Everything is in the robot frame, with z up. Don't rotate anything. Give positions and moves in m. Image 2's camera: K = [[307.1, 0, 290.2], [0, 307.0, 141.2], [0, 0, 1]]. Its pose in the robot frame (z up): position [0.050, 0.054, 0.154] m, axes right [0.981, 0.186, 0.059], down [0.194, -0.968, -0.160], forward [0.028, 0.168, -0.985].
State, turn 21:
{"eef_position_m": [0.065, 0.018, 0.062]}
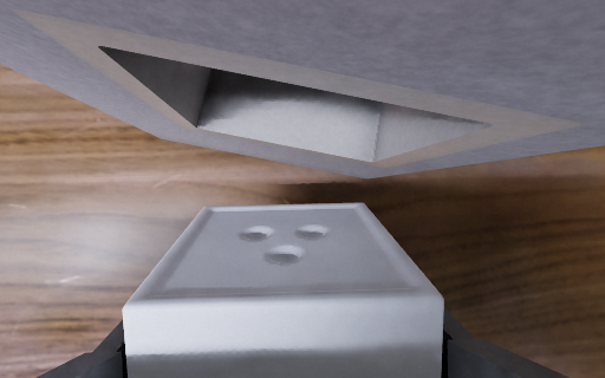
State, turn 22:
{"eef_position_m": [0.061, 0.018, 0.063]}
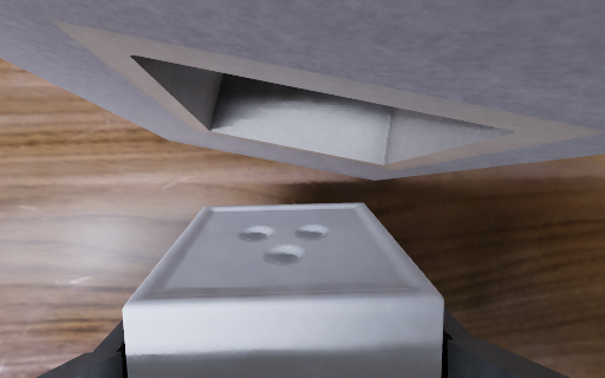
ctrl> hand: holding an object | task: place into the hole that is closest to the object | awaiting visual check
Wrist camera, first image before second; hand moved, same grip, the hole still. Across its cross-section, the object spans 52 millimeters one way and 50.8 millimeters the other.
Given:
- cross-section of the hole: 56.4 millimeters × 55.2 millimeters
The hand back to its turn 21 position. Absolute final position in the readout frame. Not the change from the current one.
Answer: [0.065, 0.018, 0.062]
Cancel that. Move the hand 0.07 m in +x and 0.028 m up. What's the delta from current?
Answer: [0.070, 0.000, 0.028]
